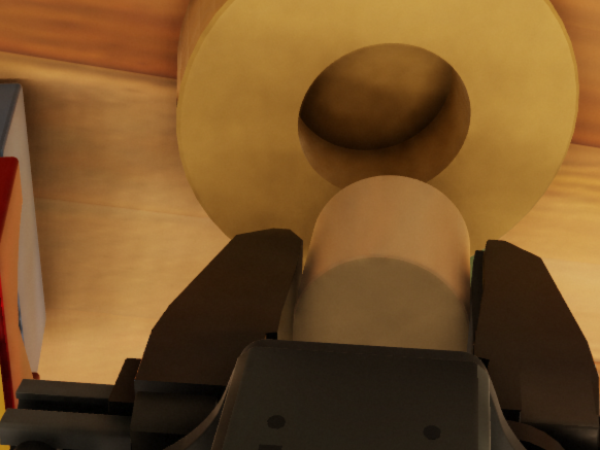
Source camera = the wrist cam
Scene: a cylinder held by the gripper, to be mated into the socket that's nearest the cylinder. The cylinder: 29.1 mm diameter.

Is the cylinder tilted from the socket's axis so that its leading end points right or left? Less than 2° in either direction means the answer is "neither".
right

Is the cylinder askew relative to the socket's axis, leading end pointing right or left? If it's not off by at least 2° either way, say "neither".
right

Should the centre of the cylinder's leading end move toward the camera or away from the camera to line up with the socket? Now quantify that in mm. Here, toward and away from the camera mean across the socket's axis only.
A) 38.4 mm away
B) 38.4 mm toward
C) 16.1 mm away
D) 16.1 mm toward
D

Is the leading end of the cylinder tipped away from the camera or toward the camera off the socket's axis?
away

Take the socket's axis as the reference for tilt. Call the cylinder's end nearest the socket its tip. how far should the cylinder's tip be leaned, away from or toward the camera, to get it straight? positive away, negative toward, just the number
-9°
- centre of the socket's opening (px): (385,121)
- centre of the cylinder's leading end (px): (391,244)
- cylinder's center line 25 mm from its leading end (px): (382,320)
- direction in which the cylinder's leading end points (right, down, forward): [0.00, -0.35, 0.94]
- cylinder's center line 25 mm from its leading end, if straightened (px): (415,332)
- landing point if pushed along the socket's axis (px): (378,196)
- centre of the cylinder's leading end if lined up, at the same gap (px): (399,166)
